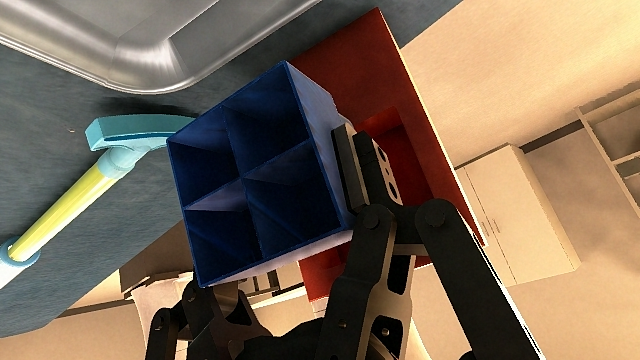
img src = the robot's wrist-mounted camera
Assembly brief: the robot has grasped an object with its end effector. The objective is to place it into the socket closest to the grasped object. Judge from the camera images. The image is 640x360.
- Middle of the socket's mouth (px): [358, 188]
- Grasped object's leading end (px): [316, 189]
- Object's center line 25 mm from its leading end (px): [291, 185]
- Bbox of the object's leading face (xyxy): [256, 111, 392, 265]
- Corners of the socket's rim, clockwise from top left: [289, 158], [395, 105], [446, 226], [322, 270]
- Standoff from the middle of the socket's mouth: 7.6 mm
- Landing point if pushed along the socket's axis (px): [323, 191]
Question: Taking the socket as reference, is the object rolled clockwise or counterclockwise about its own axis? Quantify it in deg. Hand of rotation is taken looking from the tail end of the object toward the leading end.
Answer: 0°
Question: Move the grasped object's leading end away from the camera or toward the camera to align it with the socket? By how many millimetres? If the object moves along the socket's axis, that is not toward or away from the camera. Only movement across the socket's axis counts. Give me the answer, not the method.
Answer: 18.3 mm toward
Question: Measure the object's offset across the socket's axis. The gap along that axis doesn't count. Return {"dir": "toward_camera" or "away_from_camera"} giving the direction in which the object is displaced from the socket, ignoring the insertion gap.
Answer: {"dir": "away_from_camera"}
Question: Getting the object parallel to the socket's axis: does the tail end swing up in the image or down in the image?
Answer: Up
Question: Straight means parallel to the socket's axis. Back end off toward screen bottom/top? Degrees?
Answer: Toward screen bottom, 4°
